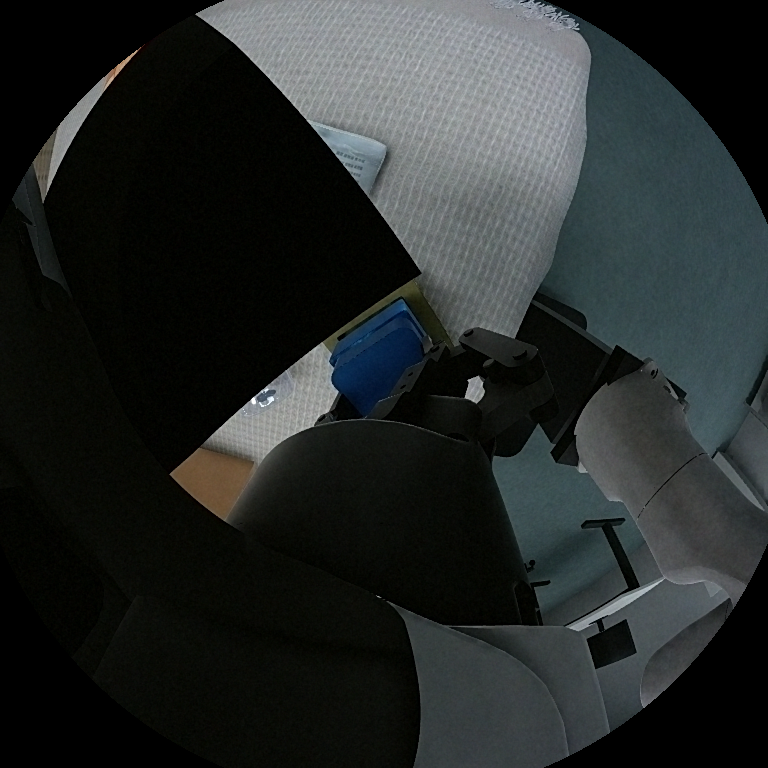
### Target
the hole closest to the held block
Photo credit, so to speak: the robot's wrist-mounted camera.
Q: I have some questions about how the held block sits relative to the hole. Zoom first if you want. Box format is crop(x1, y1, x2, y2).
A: crop(310, 240, 490, 420)
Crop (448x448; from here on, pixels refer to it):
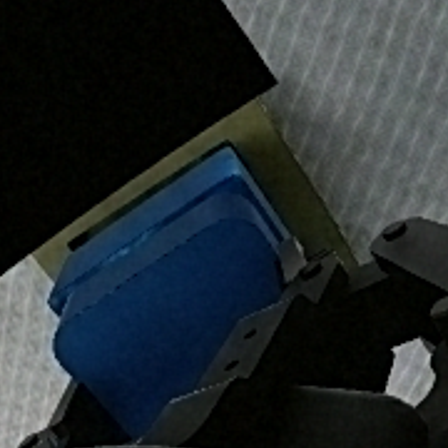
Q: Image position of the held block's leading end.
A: (201, 280)
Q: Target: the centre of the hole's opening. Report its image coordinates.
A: (199, 268)
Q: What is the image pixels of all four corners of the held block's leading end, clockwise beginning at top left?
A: (63, 258), (228, 144), (335, 303), (178, 398)
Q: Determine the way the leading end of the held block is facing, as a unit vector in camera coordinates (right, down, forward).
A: [0.00, -0.47, 0.88]
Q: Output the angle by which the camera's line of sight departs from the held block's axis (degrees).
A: 22
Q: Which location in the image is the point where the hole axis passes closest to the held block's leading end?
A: (198, 281)
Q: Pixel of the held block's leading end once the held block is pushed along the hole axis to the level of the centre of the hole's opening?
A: (202, 267)
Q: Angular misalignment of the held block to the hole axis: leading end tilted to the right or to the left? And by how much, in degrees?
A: 2 deg left
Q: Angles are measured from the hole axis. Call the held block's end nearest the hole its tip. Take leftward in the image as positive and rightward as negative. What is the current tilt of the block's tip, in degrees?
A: 2°
